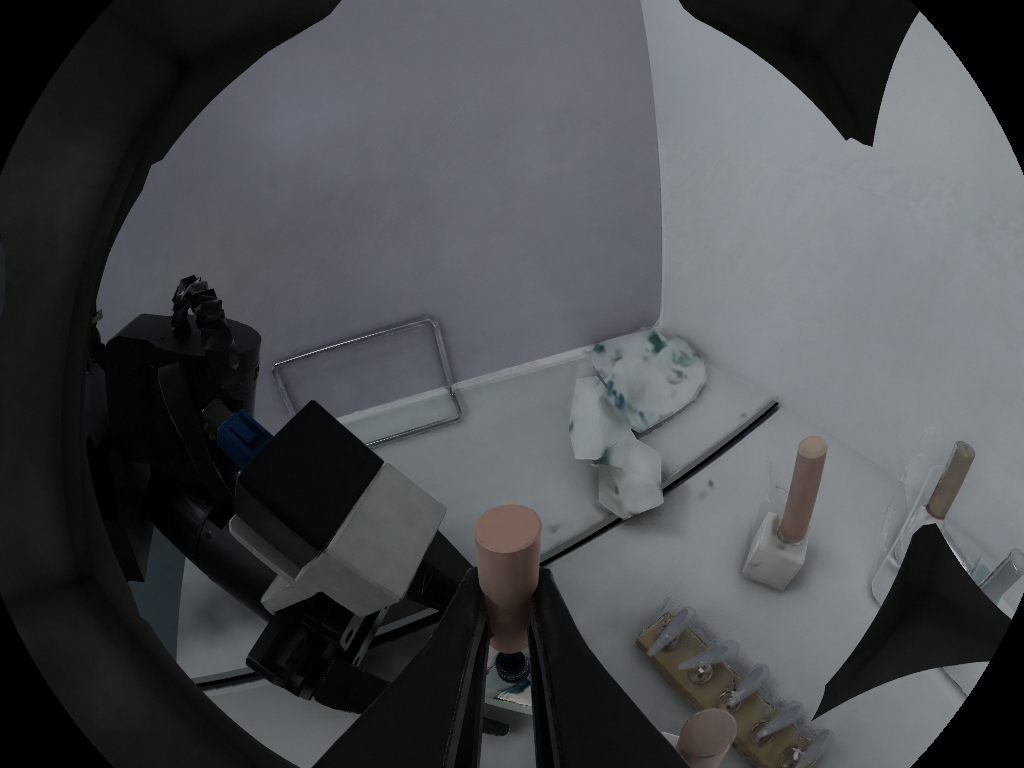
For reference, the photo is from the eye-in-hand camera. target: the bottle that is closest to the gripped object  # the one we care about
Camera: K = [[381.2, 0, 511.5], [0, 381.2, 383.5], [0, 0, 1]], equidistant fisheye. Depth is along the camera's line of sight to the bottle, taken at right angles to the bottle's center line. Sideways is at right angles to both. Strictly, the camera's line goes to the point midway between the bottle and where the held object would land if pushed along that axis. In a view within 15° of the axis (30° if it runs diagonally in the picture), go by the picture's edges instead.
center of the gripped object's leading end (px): (509, 653)
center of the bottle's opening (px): (510, 660)
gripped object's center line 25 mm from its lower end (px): (509, 632)
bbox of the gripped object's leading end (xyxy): [504, 648, 515, 659]
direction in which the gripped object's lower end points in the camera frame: [0.00, 0.85, 0.53]
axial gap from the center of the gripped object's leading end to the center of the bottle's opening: 3 mm
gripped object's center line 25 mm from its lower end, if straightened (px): (500, 632)
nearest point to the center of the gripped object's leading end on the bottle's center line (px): (509, 658)
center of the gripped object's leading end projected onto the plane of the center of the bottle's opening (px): (510, 655)
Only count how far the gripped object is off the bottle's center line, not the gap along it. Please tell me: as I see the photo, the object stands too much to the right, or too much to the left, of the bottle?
Too much to the right
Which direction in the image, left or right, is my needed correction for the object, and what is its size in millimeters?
Left, 1 mm
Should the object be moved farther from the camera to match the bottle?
No
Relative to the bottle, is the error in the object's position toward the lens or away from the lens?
Away from the lens
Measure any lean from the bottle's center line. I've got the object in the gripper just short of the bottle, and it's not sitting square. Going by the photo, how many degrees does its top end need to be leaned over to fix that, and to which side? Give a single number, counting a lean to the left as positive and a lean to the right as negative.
6°
